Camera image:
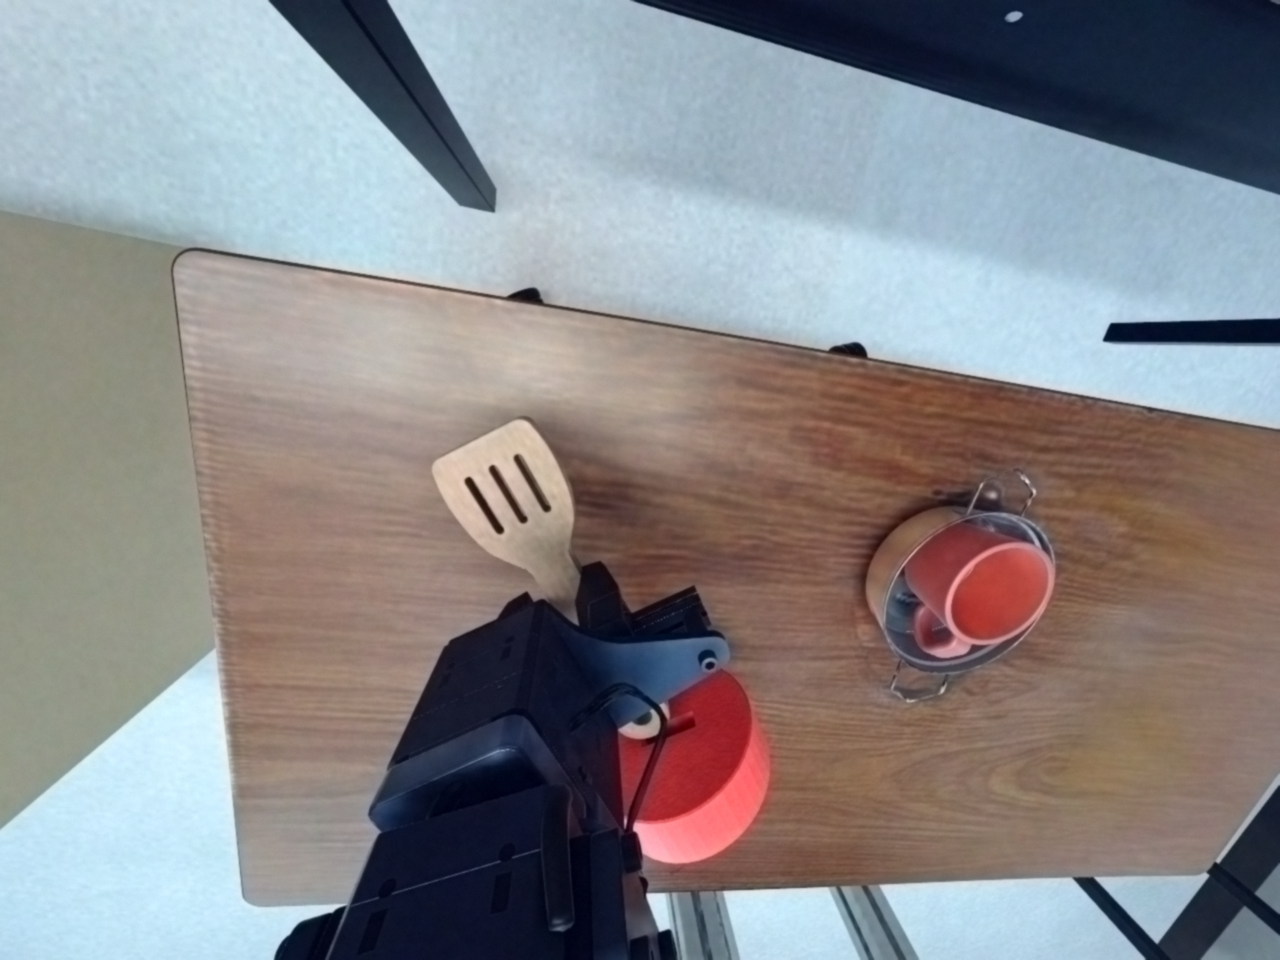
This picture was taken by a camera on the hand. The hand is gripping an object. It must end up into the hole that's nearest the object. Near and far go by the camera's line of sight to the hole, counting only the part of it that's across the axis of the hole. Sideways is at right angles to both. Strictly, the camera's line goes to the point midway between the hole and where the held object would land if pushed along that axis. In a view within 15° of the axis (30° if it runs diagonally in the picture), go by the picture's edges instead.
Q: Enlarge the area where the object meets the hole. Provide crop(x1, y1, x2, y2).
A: crop(590, 670, 720, 800)
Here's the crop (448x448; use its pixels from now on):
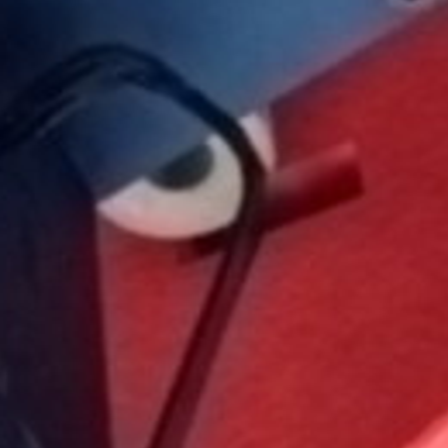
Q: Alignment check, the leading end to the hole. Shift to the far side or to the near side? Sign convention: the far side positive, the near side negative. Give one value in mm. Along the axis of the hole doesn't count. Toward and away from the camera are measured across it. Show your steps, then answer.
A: Leading end at (215, 208), hole at (266, 203)
Gap along the axis ≈ 4.7 mm
Pushed straight in, it lands at (229, 231)
Its miss has a component of 1.5 px to the near side
Scale that way ≈ 5.94 px/mm
Offset = 1.5 / 5.94 = 0.3 mm
Answer: 0.3
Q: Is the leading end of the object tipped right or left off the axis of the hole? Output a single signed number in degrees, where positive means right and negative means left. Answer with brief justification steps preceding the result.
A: Leading end at (215, 208)
10 mm back along its center line: (185, 156)
If it were straight, that would be at (186, 156)
The difference has a component of 1.3 px left
At about 7.84 px/mm, that's 1.3 / 7.84 = 0.2 mm
Its back end leans asin(0.2 / 10) = 1° that way, so its leading end points right
Answer: 1
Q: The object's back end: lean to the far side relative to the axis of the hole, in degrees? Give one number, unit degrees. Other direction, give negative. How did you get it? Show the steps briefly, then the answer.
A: Leading end at (215, 208)
10 mm back along its center line: (185, 156)
If it were straight, that would be at (186, 156)
The difference has a component of 0.6 px to the far side
At about 5.73 px/mm, that's 0.6 / 5.73 = 0.1 mm
Its back end leans asin(0.1 / 10) = 1° that way, so its leading end points to the near side
Answer: 1
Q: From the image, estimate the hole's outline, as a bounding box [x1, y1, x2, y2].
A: [172, 140, 365, 268]
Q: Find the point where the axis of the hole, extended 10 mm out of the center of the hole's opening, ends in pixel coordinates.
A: (238, 152)
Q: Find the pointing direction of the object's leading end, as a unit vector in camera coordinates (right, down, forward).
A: [0.41, 0.85, 0.32]
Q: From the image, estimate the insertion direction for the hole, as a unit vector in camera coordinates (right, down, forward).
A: [0.39, 0.86, 0.32]
